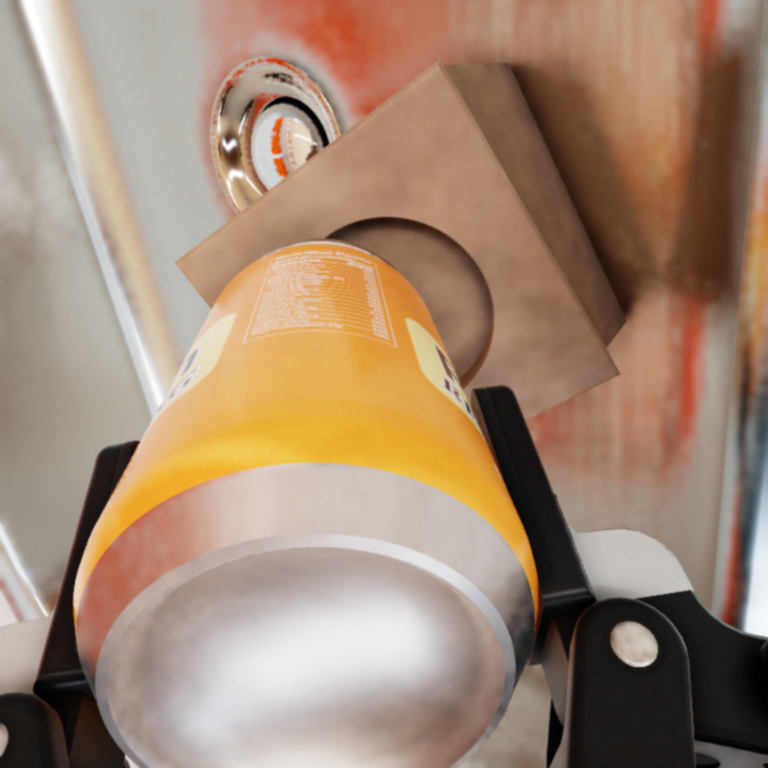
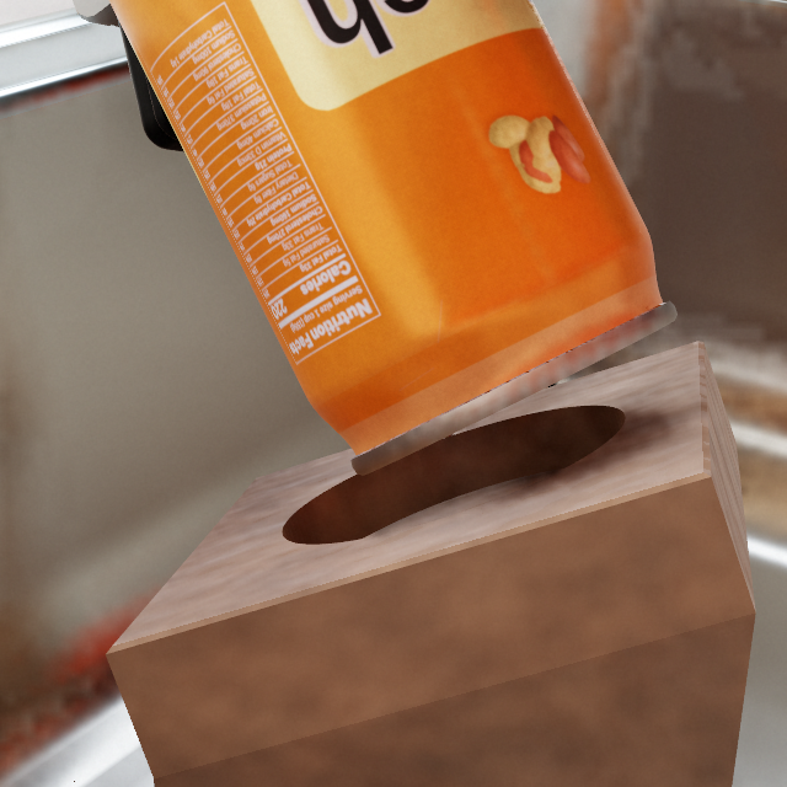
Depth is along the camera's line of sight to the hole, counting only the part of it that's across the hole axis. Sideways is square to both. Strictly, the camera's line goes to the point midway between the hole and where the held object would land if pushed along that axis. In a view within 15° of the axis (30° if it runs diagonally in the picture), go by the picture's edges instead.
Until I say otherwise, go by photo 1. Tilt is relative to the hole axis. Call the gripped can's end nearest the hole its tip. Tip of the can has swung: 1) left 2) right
1

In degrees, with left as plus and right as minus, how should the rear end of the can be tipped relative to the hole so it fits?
+11°

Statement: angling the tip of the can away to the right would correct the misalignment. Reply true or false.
true

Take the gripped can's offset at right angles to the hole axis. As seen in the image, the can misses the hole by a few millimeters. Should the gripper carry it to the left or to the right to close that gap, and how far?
To the right, 13.5 mm

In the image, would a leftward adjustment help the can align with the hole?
No

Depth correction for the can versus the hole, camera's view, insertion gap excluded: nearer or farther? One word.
nearer
